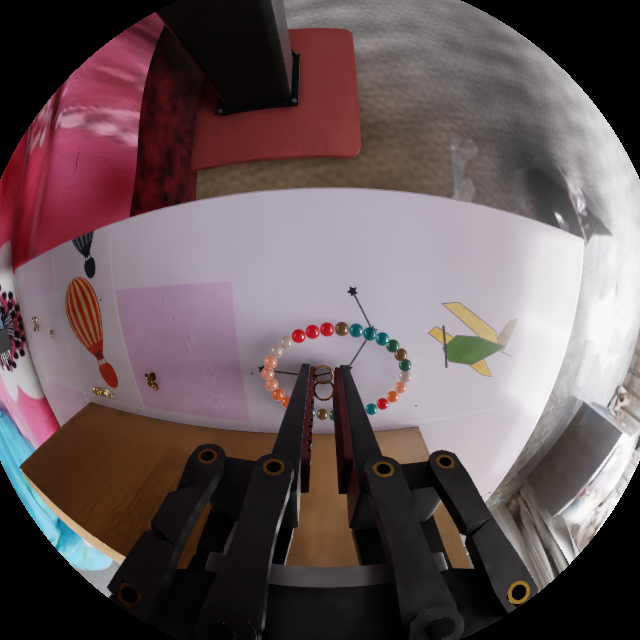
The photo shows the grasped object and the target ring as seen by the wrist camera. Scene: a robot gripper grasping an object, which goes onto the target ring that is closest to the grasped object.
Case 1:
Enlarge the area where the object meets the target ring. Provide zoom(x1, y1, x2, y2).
zoom(260, 330, 360, 430)
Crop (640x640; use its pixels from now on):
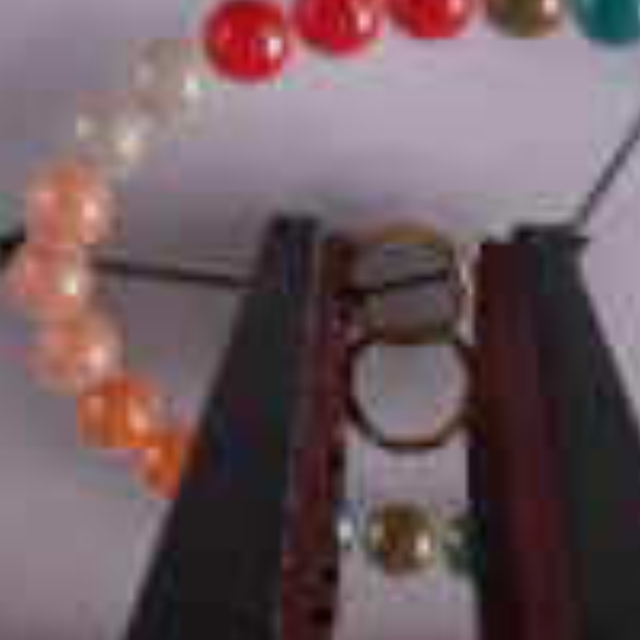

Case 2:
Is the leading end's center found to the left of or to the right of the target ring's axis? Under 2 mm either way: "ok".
ok

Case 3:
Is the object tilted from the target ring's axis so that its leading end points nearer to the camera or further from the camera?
Further

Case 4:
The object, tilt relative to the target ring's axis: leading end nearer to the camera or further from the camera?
Further

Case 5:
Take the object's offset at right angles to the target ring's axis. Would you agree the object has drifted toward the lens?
No

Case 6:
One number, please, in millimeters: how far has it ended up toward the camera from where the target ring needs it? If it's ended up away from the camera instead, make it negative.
-6.5 mm

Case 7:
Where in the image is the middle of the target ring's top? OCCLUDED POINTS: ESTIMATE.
[405, 295]

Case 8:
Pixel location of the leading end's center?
[405, 383]

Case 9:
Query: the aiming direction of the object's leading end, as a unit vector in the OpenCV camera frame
[-0.01, 0.10, 0.99]

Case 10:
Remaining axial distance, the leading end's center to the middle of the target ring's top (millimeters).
4.9 mm

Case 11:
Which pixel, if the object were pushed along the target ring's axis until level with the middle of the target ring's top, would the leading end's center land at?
[404, 355]
